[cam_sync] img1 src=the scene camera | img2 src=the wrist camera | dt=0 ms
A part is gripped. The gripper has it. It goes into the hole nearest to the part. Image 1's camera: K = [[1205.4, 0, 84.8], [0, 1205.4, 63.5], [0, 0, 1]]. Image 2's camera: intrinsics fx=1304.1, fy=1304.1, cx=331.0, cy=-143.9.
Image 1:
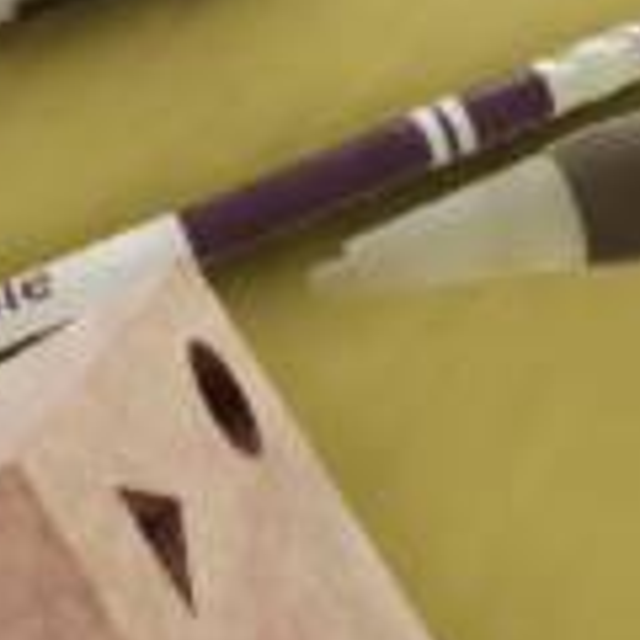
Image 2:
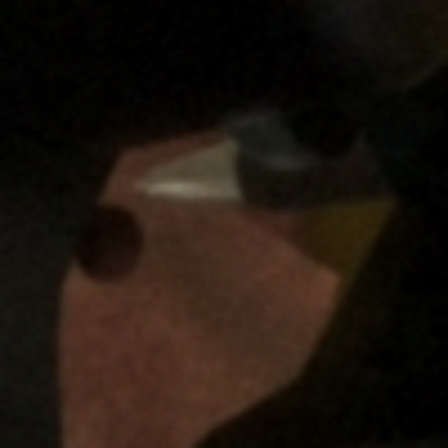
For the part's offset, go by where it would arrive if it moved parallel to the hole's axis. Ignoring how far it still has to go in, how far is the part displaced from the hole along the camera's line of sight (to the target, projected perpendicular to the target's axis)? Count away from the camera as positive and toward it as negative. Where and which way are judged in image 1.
+4 mm
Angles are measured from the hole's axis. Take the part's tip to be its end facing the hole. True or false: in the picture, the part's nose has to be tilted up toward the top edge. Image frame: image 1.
False
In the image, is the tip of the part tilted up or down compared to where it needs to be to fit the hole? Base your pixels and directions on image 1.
up
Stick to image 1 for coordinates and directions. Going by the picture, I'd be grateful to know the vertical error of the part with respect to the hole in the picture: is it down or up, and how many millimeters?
Up, 4 mm
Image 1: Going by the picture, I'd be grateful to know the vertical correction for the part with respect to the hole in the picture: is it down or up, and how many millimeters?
Down, 4 mm
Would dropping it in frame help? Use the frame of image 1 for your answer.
Yes
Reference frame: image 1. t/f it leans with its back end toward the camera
false
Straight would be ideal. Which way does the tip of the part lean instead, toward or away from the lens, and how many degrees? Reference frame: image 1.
Toward the lens, 13.0°
